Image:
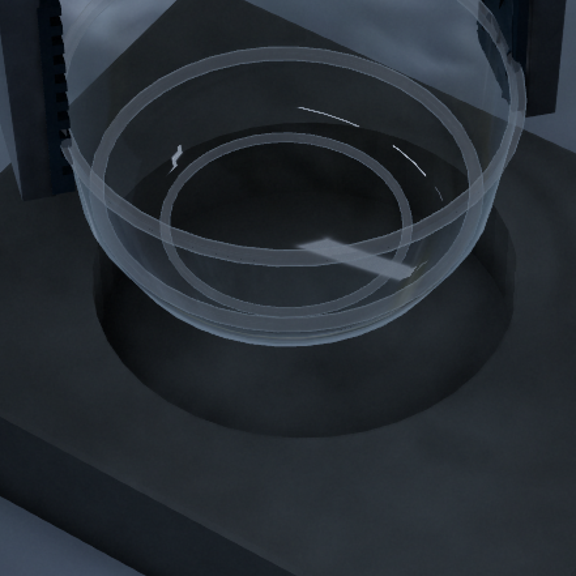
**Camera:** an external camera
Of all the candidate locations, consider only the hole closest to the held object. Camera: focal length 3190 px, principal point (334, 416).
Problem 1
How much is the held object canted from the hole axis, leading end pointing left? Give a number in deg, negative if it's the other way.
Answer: 1
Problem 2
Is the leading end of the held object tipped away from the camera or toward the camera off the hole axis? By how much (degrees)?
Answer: 1° toward
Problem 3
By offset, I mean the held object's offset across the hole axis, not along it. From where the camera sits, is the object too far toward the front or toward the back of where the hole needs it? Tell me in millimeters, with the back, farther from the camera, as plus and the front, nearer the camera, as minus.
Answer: +8.8 mm
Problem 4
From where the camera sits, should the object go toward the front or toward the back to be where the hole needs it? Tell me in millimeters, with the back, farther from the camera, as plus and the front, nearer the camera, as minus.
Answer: -8.8 mm
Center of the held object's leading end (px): (286, 229)
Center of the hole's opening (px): (305, 273)
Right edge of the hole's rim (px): (518, 270)
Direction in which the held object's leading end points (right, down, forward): [-0.02, 0.65, 0.76]
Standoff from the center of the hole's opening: 2.3 mm
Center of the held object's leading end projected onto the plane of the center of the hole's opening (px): (286, 237)
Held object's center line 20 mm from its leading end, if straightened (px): (284, 151)
